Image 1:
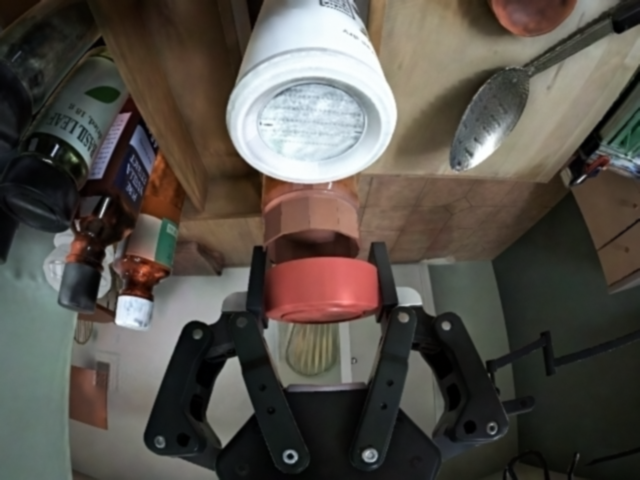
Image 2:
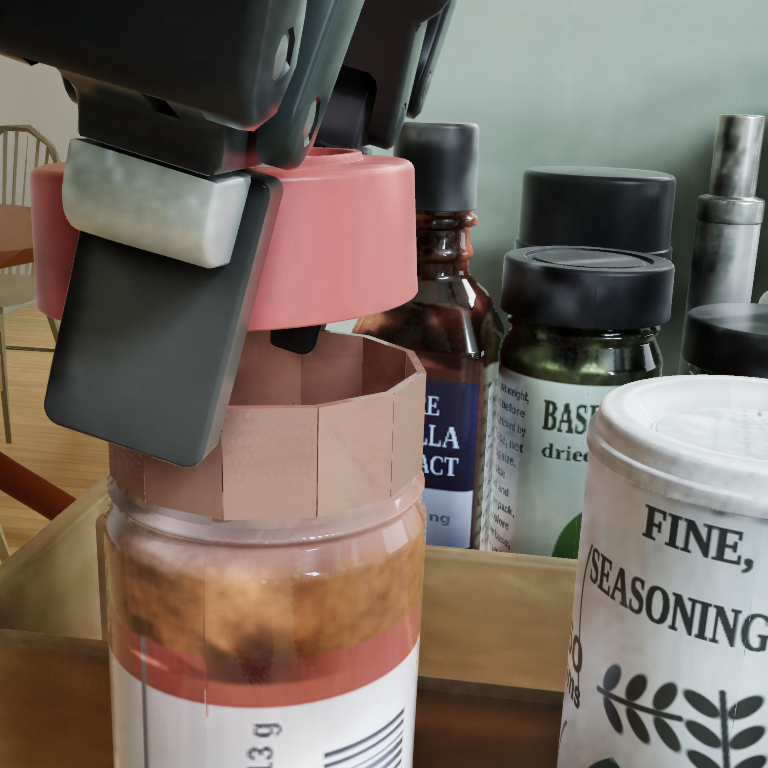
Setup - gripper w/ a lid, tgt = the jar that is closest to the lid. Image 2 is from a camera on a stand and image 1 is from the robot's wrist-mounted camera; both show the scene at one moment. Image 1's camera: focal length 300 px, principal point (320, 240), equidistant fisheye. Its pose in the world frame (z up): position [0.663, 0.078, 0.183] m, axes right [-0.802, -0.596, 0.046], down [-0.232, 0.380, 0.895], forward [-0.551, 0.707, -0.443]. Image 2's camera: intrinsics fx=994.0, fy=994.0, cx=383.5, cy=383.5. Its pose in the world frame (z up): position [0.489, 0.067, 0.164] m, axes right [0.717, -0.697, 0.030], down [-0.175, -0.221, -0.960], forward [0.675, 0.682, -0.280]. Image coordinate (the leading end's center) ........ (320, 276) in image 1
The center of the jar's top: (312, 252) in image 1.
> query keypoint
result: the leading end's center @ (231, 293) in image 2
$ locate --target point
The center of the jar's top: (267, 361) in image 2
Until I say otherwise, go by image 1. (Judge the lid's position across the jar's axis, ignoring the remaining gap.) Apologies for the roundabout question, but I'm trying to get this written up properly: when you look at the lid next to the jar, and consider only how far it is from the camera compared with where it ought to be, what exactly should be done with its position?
Move it closer to the camera
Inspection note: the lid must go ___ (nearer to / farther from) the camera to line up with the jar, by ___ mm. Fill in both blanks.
Nearer to, 4.6 mm
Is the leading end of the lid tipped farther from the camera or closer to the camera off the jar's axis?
Closer
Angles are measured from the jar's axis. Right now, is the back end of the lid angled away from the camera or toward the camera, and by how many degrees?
Away from the camera, 2 degrees
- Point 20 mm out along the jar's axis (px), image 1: (313, 291)
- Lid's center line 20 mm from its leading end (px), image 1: (322, 316)
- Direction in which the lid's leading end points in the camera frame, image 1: [-0.04, -0.91, 0.41]
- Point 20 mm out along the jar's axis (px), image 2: (267, 234)
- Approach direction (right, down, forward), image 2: [-0.03, 0.96, 0.28]
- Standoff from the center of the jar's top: 11.4 mm
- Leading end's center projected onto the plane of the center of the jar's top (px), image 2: (232, 365)
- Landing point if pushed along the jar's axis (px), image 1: (319, 255)
